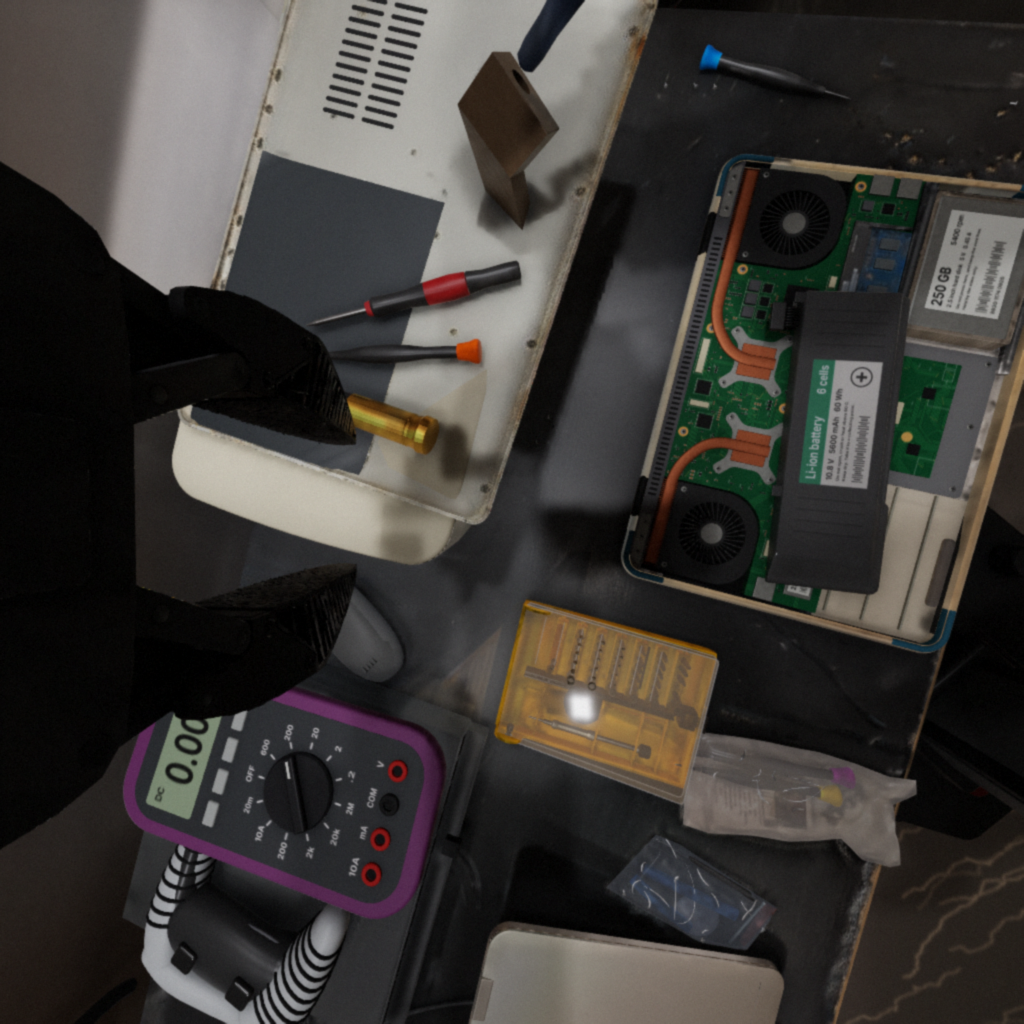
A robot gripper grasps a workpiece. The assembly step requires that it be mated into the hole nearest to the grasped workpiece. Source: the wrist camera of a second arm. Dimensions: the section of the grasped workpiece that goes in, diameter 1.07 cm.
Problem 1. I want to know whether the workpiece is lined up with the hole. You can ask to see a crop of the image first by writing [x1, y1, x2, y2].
[430, 0, 570, 140]
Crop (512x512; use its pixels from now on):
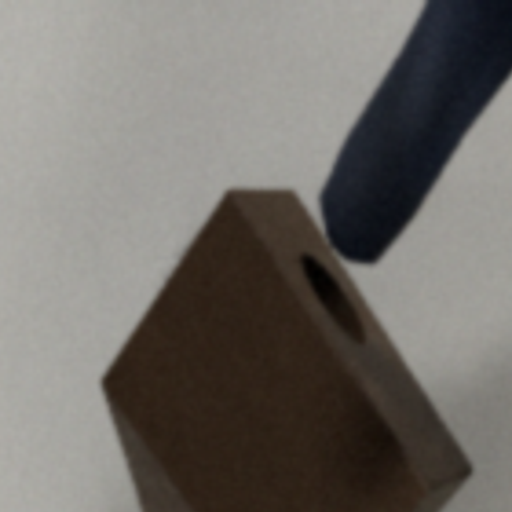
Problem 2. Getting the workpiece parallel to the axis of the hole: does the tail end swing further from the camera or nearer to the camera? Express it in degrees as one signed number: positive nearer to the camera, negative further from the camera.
-4.2
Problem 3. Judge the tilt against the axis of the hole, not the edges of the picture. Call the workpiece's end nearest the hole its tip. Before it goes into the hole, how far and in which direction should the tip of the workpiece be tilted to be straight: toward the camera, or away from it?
4.2° toward the camera
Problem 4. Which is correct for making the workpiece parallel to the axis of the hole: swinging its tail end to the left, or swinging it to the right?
Right
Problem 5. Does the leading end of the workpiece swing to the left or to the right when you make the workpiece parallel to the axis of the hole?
Left
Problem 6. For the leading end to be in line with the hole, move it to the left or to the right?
Right
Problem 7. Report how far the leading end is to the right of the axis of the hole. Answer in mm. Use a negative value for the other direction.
-3
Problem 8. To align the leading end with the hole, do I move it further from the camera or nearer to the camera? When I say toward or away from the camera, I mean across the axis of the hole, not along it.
Further
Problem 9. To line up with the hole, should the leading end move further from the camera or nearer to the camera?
Further
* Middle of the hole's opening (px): [334, 299]
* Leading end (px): [338, 245]
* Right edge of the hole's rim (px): [365, 343]
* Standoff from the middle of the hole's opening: 6 mm
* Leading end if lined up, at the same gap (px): [365, 257]
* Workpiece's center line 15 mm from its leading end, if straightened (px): [427, 122]
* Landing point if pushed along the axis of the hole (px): [306, 288]
